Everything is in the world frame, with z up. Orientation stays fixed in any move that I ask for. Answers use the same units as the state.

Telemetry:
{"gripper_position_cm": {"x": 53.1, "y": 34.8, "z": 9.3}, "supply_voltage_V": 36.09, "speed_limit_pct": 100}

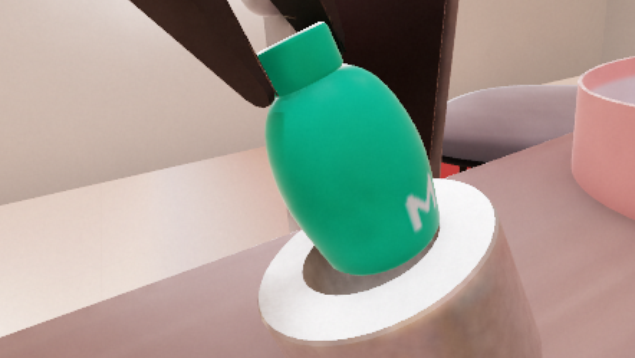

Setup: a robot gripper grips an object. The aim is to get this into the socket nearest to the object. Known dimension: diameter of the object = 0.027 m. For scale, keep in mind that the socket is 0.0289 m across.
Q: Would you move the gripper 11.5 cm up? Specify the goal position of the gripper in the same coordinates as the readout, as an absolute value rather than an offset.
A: {"x": 53.1, "y": 34.8, "z": 20.8}
